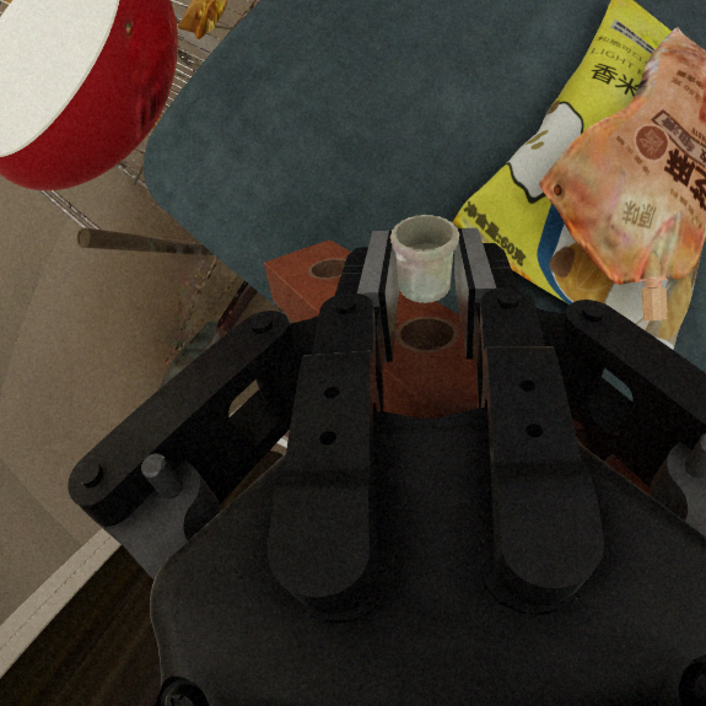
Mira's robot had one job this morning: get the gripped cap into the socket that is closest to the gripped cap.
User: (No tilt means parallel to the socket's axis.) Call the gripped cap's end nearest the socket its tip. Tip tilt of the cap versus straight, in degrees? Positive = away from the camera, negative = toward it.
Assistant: +13°
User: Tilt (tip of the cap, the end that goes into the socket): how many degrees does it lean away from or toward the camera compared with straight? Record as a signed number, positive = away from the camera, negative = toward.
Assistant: 13°
